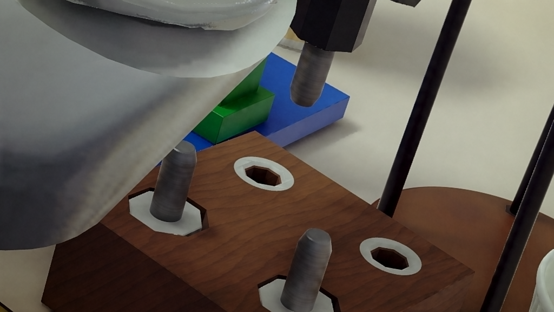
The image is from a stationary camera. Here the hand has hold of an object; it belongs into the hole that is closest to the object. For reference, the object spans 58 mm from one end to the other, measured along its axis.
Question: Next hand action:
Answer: Shift the object 4.3 mm left and 3.4 mm away from the camera. Then slide it straight in.
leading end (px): x=301, y=101
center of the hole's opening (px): x=264, y=173
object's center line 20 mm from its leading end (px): x=320, y=45
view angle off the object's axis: 64.6°
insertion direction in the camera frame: [-0.27, 0.84, 0.46]
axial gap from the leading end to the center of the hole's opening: 30.2 mm
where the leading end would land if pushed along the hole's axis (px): x=275, y=182
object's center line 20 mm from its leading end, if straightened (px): x=319, y=45
